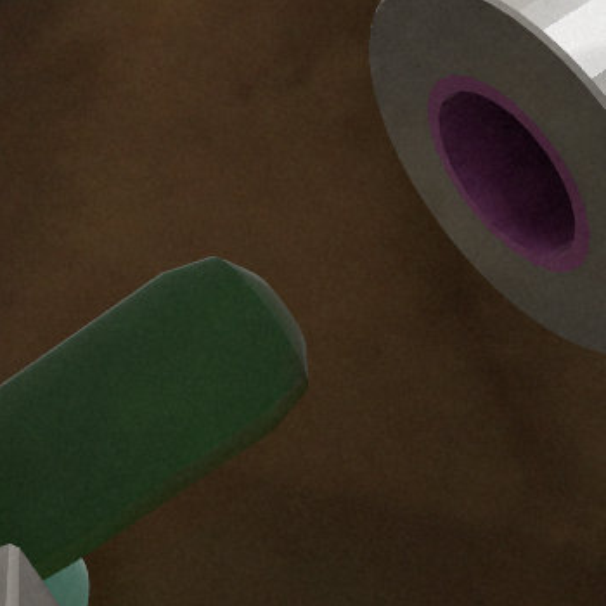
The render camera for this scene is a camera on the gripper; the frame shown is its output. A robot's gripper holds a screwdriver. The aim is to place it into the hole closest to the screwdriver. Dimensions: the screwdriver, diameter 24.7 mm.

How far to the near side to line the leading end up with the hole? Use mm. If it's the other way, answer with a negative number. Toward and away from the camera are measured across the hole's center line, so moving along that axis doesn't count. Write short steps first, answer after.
Leading end at (279, 311), hole at (503, 175)
Gap along the axis ≈ 35.3 mm
Pushed straight in, it lands at (504, 168)
Its miss has a component of 5.6 px to the near side
Scale that way ≈ 3.47 px/mm
Offset = 5.6 / 3.47 = 1.6 mm
=> -1.6
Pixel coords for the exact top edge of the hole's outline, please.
(446, 96)
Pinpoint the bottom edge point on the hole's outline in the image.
(561, 255)
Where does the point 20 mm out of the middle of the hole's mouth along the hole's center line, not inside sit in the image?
(377, 255)
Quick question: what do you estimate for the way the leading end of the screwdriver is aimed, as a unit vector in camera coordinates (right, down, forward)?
[0.84, -0.54, 0.03]
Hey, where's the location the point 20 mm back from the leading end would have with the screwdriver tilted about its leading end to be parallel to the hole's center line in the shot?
(149, 394)
